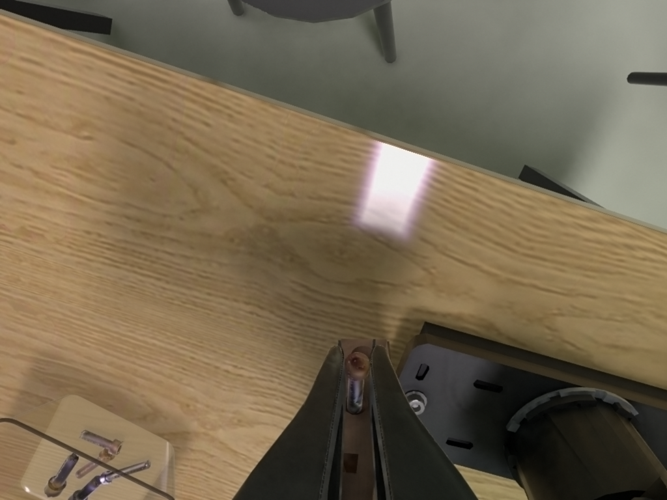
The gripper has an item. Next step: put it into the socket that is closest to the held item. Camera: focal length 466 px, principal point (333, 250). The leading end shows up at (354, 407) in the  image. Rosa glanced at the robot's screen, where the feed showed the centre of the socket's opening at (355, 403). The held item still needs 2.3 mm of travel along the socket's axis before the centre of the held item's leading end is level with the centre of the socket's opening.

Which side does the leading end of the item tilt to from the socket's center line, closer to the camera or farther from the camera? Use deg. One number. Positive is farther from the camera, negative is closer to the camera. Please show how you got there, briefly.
Leading end at (354, 407)
20 mm back along its center line: (356, 376)
If it were straight, that would be at (346, 376)
The difference has a component of 1.9 px closer to the camera
At about 2.38 px/mm, that's 1.9 / 2.38 = 0.8 mm
Its tail end leans asin(0.8 / 20) = 2° that way, so its leading end points farther from the camera
=> 2
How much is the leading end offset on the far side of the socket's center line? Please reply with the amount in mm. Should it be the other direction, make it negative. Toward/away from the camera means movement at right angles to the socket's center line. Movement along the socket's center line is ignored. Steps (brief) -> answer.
Leading end at (354, 407), socket at (355, 403)
Gap along the axis ≈ 2.3 mm
Pushed straight in, it lands at (355, 410)
Its miss has a component of 7.0 px closer to the camera
Scale that way ≈ 2.31 px/mm
Offset = 7.0 / 2.31 = 3.0 mm
=> -3.0
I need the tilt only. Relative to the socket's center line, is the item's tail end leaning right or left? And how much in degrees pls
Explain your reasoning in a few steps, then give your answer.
Leading end at (354, 407)
20 mm back along its center line: (356, 376)
If it were straight, that would be at (346, 376)
The difference has a component of 8.9 px right
At about 2.84 px/mm, that's 8.9 / 2.84 = 3.1 mm
Its tail end leans asin(3.1 / 20) = 9° that way, so its leading end points left
=> 9° right
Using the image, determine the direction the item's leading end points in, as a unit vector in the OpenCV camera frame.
[0.00, 0.76, 0.64]
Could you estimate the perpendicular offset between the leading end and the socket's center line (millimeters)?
3.1
